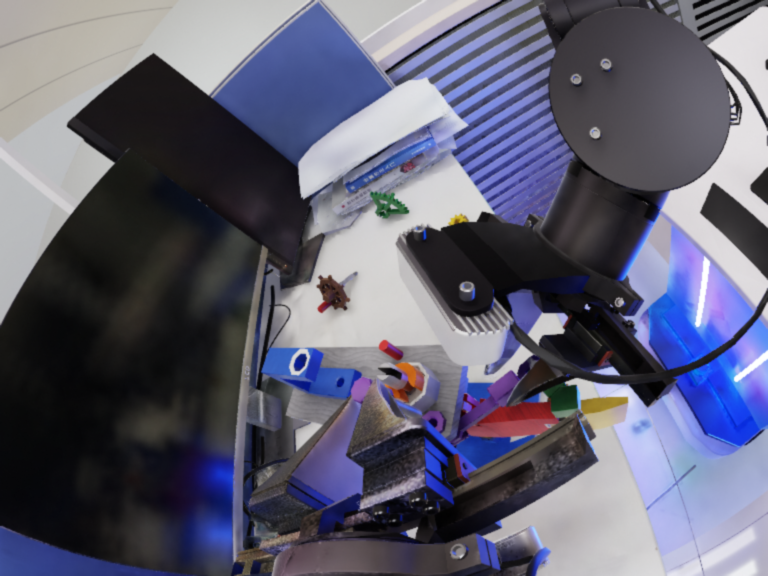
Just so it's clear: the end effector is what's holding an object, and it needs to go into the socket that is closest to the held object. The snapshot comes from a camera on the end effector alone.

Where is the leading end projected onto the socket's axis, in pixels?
[420, 418]

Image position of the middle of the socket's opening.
[431, 423]

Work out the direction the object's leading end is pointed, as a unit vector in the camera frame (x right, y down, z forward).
[0.57, 0.49, 0.66]

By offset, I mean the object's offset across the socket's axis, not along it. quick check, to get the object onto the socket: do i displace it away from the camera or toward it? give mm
toward the camera, 1.3 mm

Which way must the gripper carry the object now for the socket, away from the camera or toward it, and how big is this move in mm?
Toward the camera, 1.3 mm.

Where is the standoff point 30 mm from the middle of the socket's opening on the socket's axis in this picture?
[408, 413]

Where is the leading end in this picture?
[419, 415]

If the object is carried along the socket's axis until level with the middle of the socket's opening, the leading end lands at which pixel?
[431, 420]

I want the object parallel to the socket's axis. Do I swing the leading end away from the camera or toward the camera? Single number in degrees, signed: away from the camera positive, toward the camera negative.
-1

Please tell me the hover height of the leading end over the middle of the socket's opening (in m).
0.0159 m

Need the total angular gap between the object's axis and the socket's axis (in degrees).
2°
